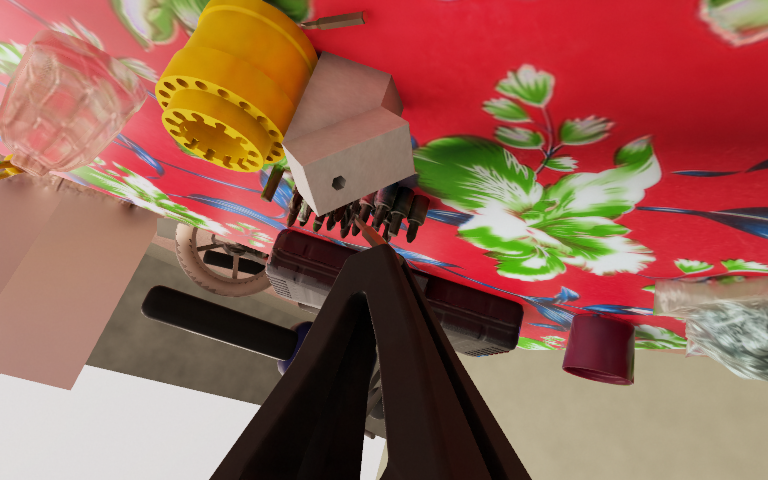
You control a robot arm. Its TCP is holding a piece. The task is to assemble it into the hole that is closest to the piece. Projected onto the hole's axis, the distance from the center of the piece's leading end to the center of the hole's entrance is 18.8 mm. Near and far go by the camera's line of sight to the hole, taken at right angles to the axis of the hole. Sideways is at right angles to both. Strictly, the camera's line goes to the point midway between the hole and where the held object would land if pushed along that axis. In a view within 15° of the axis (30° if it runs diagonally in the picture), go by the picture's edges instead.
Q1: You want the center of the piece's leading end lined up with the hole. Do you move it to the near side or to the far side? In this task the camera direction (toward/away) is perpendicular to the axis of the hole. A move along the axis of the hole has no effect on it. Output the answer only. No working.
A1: Near side
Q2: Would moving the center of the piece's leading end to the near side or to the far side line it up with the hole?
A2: Near side
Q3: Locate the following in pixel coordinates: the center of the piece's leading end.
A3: (355, 218)
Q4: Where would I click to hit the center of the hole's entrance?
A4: (338, 183)
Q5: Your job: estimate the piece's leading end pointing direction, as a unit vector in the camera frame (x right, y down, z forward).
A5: [-0.48, -0.50, 0.72]
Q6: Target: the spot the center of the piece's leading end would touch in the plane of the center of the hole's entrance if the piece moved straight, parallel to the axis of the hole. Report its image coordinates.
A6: (332, 193)
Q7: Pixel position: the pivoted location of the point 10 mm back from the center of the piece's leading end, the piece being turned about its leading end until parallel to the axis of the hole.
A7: (369, 234)
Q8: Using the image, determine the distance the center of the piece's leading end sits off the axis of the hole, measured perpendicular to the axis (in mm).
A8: 4.4
